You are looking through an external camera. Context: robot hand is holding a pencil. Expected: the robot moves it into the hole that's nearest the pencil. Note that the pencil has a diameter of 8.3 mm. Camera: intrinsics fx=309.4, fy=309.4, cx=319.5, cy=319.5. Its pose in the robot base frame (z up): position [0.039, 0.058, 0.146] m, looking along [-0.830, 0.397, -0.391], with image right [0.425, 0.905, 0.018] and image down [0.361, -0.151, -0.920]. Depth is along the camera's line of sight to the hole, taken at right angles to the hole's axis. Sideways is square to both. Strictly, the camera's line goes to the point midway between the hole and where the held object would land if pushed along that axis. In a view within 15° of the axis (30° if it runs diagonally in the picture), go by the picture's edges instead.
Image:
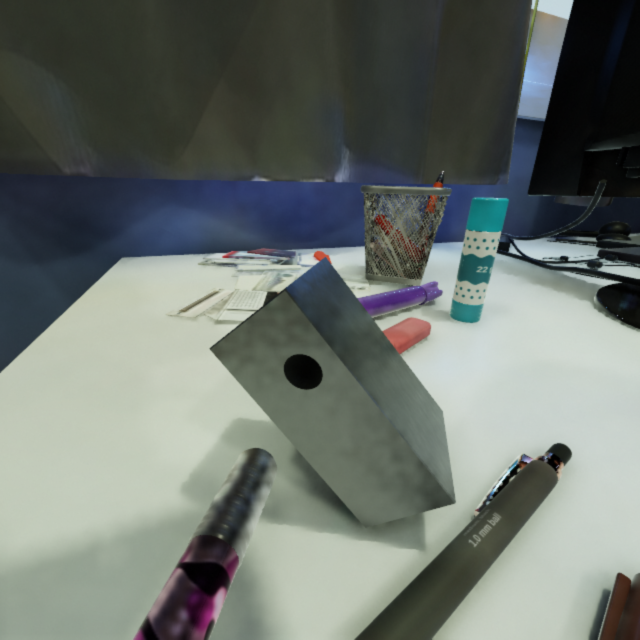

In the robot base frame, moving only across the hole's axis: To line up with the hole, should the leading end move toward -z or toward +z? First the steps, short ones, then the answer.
Move to the right ≈ -1.7 mm, along [0.59, 0.69, -0.42]
Move further from the camera ≈ -1.0 mm, along [-0.27, -0.32, -0.91]
z: -1.7 × -0.42 + -1.0 × -0.91 = 1.6 mm
Final answer: +z
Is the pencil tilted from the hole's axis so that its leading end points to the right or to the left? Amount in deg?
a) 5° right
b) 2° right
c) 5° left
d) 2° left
d
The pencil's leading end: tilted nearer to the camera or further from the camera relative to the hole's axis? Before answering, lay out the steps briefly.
Leading end at (259, 462)
20 mm back along its center line: (207, 566)
If it were straight, that would be at (197, 573)
The difference has a component of 9.4 px nearer to the camera
At about 3.47 px/mm, that's 9.4 / 3.47 = 2.7 mm
Its back end leans asin(2.7 / 20) = 8° that way, so its leading end points further from the camera
Final answer: Further
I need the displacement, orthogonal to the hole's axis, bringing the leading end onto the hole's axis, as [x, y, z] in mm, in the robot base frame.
[-0.7, -0.8, 1.6]
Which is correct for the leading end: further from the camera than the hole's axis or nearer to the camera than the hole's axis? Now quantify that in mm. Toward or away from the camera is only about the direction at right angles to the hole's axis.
1.0 mm further
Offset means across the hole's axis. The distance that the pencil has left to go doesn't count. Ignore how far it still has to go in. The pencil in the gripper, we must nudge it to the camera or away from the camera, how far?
To the camera, 1.0 mm.
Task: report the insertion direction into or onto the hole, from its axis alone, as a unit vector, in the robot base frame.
[-0.76, 0.65, 0.00]
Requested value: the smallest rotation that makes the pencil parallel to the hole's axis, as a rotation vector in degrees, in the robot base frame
[4, 5, -5]
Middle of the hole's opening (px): (302, 372)
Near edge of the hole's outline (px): (311, 357)
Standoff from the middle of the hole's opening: 31.6 mm
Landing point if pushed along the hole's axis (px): (306, 377)
